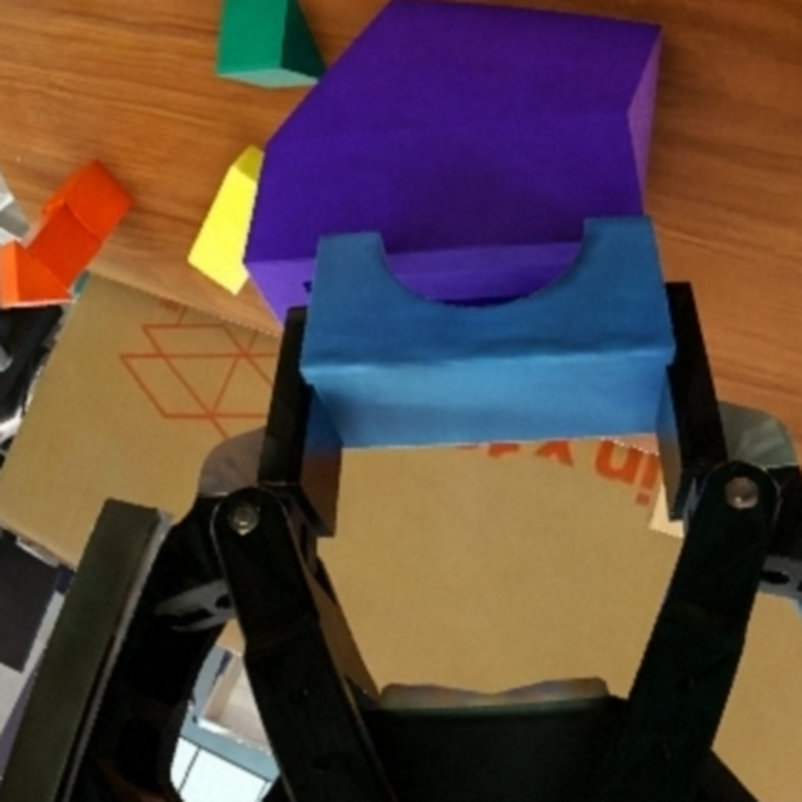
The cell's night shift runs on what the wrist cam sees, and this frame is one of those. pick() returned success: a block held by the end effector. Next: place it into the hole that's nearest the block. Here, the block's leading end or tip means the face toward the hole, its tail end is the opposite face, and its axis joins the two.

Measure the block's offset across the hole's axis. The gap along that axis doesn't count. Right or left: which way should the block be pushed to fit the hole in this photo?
It should be pushed to the left.

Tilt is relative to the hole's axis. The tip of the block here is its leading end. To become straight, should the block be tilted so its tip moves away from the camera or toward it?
It should be tilted so its tip moves toward the camera.

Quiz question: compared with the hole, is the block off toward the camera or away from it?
Toward it
